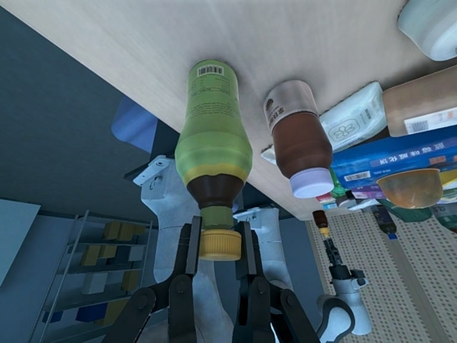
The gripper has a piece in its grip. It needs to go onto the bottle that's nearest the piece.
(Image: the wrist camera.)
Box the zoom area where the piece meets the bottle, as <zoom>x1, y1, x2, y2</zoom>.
<zoom>160, 200, 260, 300</zoom>
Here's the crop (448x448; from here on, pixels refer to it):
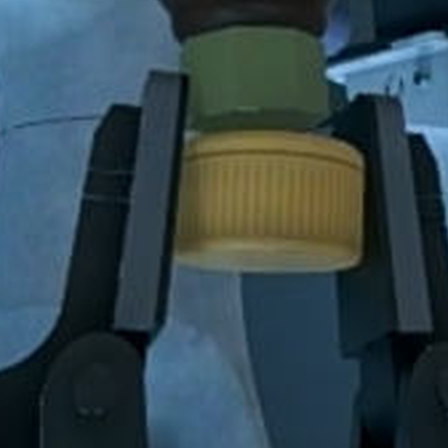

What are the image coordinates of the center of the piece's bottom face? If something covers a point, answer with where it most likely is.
x=268, y=153

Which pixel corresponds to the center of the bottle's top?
x=253, y=123

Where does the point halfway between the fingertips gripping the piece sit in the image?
x=264, y=138

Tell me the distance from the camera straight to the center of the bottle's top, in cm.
13.4 cm

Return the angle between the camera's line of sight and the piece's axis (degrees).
77°

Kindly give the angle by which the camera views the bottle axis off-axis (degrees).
80°

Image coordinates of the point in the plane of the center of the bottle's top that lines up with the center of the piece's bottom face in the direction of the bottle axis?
x=267, y=122

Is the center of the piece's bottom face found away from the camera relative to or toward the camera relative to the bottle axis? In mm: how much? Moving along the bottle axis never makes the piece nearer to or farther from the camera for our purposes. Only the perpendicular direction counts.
Hard to tell from this view: probably between 4.0 mm toward and 7.0 mm away. I'd look again from closer, or from another side.

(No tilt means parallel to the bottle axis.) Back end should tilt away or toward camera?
away

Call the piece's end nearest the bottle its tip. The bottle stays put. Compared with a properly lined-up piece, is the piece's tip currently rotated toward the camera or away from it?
The tip is rotated 5° away from the camera.

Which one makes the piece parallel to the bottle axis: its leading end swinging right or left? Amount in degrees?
left, 5°

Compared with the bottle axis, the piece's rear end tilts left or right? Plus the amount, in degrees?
left, 5°

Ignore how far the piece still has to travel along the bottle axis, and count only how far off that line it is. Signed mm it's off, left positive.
-2.5 mm

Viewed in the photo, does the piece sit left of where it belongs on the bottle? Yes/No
No
